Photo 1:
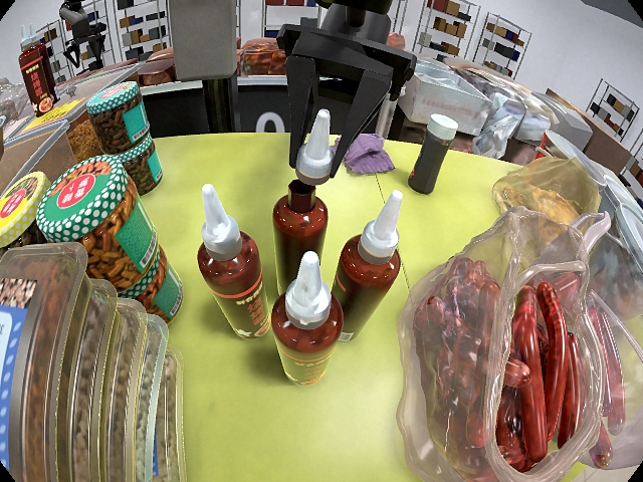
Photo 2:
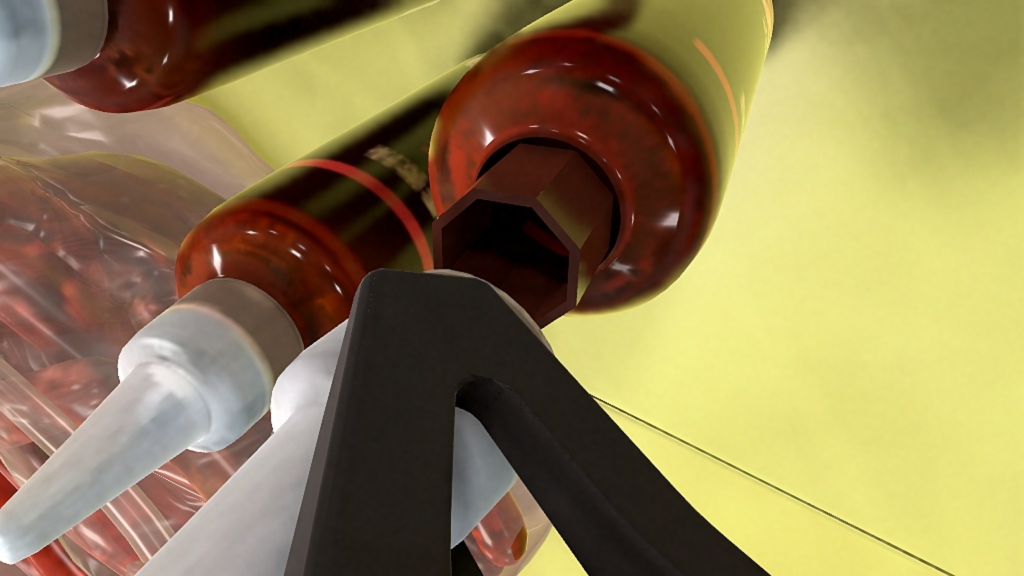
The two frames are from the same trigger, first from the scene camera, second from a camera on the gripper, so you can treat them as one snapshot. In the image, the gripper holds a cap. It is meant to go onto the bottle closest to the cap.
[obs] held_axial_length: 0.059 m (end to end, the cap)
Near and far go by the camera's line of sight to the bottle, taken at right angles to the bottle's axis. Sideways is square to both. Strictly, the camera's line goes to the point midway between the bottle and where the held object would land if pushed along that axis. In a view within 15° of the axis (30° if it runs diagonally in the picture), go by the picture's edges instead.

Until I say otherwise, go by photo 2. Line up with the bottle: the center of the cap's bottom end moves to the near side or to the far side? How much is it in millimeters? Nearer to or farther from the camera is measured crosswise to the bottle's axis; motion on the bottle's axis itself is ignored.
near side, 7.1 mm
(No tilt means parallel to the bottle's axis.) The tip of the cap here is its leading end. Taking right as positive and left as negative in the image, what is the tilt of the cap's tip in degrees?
10°
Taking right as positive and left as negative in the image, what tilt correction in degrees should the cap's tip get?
-10°
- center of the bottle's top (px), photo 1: (302, 186)
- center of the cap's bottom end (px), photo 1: (313, 172)
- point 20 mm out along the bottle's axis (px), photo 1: (303, 166)
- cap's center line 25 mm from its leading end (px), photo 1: (317, 149)
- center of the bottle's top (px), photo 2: (503, 264)
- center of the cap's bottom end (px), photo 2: (469, 368)
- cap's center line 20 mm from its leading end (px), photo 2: (367, 459)
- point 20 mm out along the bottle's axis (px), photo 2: (441, 342)
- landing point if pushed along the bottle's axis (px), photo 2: (504, 317)
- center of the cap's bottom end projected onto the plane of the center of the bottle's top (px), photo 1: (311, 184)
